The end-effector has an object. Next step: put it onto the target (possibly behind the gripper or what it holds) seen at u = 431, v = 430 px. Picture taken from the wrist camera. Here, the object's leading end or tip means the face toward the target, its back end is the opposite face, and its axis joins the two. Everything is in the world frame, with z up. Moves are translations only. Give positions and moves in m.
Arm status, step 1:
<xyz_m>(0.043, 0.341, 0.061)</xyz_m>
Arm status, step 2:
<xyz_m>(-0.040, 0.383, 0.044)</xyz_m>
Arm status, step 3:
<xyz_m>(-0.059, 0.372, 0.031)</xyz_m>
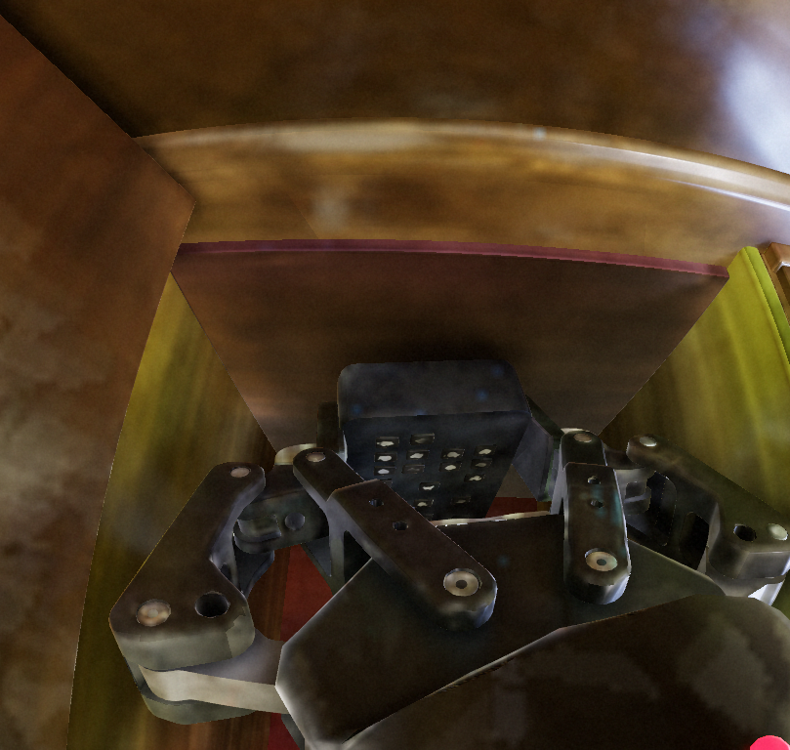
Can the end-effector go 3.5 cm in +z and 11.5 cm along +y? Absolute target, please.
(-0.059, 0.487, 0.066)

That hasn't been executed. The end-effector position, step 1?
(0.043, 0.341, 0.061)
